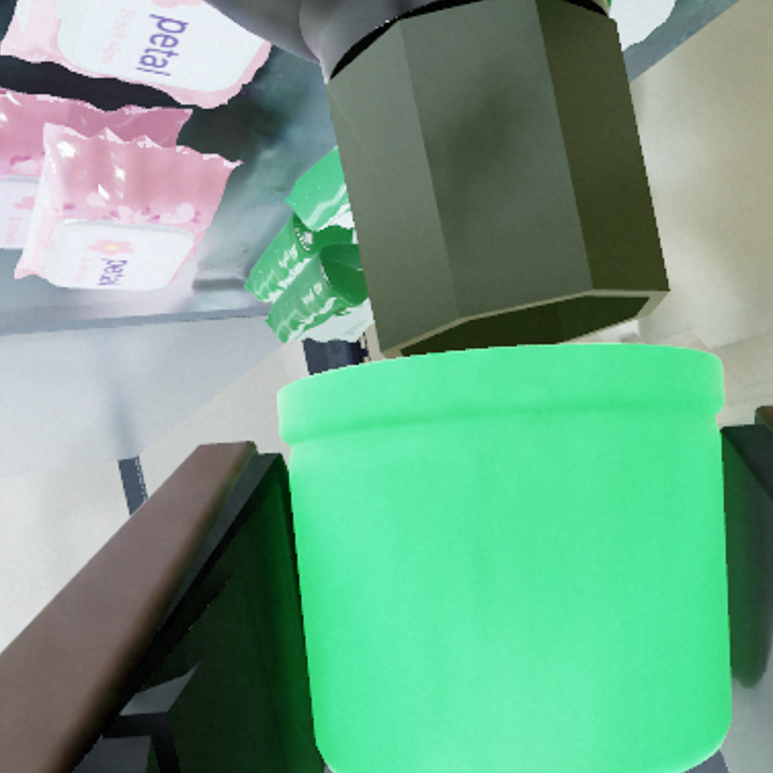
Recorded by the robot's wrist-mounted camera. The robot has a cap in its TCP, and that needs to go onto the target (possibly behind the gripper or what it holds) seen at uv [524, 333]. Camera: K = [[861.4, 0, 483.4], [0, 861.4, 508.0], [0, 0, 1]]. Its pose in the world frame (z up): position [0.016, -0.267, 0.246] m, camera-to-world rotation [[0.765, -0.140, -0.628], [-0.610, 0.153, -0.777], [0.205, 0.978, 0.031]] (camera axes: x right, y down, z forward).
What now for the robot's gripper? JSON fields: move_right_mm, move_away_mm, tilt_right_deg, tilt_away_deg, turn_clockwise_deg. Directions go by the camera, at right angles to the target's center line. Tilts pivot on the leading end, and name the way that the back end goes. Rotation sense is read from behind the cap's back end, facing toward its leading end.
{"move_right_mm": 2.7, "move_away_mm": 12.4, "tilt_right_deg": 8, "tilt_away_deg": 1, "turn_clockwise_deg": 0}
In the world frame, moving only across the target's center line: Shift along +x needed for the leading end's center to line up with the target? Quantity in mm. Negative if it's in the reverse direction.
-5
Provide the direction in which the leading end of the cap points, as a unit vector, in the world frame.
[0.10, -0.09, -0.99]
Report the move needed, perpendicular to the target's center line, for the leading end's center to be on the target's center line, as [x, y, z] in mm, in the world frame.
[-4.9, -11.7, 0.0]
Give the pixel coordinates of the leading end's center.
(498, 382)
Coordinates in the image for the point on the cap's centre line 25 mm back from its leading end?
(523, 737)
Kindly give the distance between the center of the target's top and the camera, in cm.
7.4 cm
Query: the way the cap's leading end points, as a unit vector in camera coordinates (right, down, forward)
[-0.07, -1.00, -0.02]
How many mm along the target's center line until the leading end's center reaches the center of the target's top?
5 mm
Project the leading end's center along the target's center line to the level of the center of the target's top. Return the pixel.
(483, 313)
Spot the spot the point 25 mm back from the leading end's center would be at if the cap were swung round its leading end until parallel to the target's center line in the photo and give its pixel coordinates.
(570, 729)
